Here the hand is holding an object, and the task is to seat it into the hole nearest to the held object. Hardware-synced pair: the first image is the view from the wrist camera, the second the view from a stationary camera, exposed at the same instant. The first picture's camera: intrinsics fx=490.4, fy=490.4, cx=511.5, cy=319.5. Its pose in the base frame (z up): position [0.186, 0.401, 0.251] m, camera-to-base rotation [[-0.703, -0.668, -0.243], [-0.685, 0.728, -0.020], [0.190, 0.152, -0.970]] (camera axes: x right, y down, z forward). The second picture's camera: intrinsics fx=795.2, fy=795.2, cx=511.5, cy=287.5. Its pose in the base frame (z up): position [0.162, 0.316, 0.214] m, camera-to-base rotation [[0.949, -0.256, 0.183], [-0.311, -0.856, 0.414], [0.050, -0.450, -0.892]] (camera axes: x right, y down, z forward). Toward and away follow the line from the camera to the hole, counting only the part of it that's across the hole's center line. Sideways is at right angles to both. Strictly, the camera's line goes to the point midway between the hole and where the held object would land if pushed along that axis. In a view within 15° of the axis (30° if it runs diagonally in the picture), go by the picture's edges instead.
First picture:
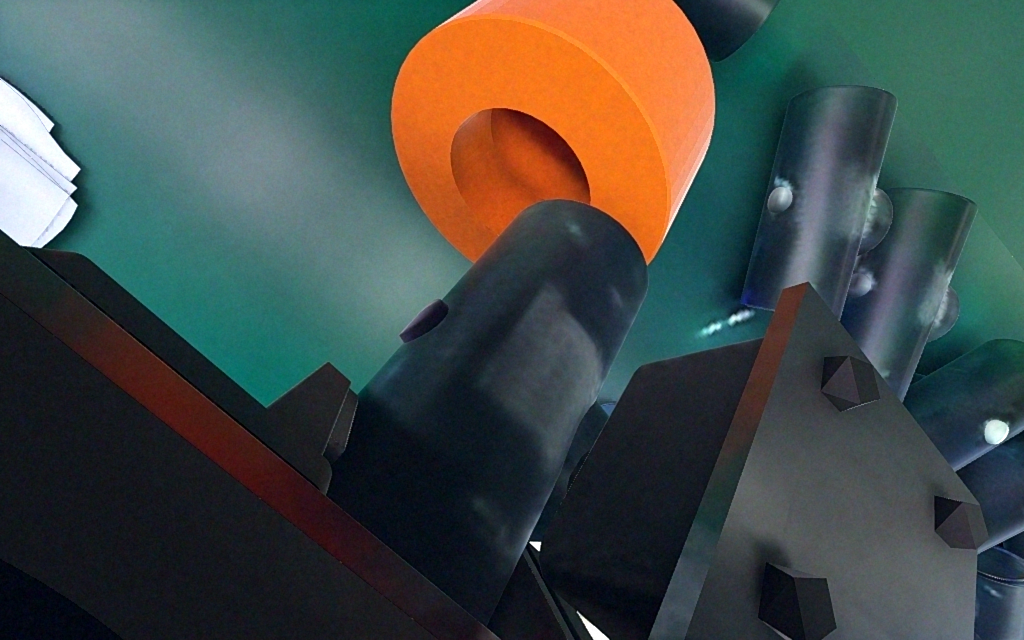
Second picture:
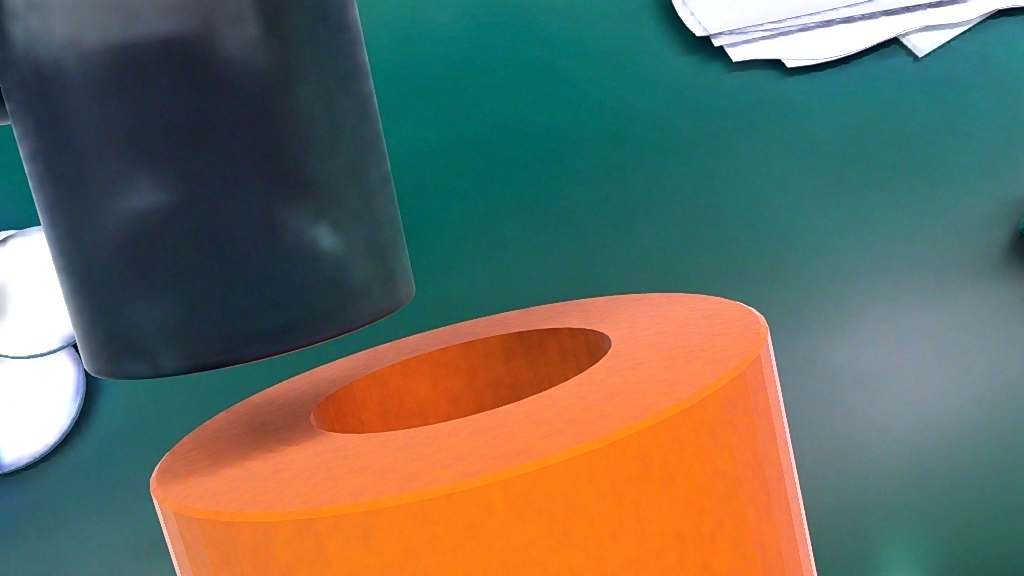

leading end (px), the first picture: (575, 264)
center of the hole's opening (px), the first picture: (517, 185)
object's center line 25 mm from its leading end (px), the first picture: (541, 315)
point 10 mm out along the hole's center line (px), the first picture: (502, 202)
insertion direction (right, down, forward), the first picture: [0.47, -0.69, 0.55]
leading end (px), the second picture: (261, 330)
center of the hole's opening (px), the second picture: (461, 373)
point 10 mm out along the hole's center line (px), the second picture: (447, 318)
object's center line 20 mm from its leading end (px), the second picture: (228, 198)
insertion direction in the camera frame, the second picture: [0.23, 0.96, 0.14]
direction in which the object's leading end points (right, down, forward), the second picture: [0.17, 0.96, 0.20]
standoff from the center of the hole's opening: 17.4 mm
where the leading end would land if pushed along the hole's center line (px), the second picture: (293, 439)
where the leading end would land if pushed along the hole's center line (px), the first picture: (595, 231)
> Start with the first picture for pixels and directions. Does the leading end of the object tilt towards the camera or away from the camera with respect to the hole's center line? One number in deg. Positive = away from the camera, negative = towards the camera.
4
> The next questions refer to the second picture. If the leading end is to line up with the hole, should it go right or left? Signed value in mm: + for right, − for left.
28.7
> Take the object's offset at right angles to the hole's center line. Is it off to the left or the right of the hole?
left
